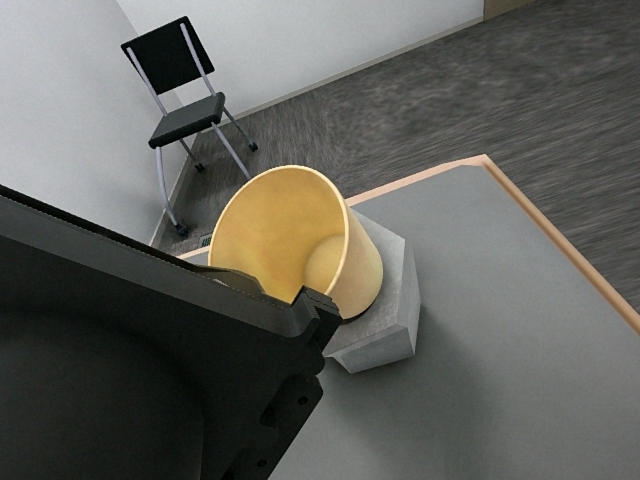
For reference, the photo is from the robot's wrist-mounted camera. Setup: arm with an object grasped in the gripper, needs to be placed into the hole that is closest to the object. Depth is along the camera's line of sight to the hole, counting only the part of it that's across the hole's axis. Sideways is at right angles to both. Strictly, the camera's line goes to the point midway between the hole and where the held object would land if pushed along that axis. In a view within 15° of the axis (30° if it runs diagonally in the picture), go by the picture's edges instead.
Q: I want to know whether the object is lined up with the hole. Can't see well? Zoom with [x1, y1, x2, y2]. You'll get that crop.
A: [210, 190, 440, 420]
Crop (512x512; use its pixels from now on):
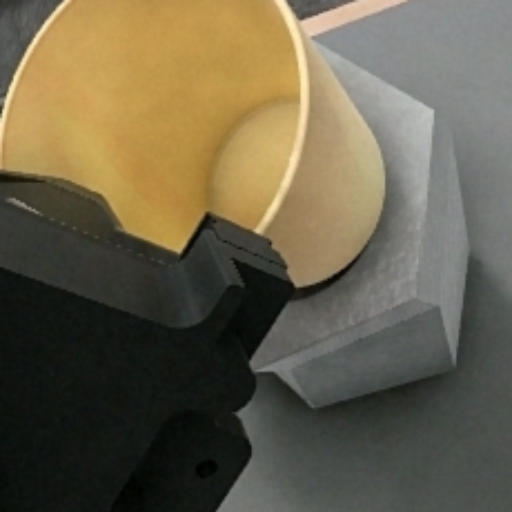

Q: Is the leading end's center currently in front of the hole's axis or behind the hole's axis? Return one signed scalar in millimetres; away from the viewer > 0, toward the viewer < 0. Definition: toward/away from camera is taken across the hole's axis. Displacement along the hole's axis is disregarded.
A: -5.1

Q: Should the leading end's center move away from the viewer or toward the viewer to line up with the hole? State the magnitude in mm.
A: 5.1 mm away

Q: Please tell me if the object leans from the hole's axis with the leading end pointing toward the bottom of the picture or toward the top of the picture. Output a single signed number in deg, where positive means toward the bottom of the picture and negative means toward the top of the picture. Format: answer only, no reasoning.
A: -1

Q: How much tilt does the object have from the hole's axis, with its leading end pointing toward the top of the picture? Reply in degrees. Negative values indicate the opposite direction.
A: 1

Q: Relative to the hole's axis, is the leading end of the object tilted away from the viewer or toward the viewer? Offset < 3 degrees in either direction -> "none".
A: none

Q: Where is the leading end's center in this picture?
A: (291, 187)

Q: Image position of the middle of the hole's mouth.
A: (275, 190)

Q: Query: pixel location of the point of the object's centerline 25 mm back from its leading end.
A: (252, 170)

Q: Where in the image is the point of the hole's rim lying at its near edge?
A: (371, 237)

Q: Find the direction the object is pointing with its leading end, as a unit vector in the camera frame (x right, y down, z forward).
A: [0.47, 0.28, 0.84]

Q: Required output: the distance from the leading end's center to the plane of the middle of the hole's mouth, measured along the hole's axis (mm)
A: 1.6

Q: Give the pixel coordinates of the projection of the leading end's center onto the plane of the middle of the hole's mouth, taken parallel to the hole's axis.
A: (293, 188)

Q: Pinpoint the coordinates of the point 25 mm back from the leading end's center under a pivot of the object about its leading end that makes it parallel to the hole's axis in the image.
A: (254, 168)

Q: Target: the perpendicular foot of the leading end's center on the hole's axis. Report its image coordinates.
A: (273, 189)

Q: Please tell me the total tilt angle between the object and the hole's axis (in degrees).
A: 2
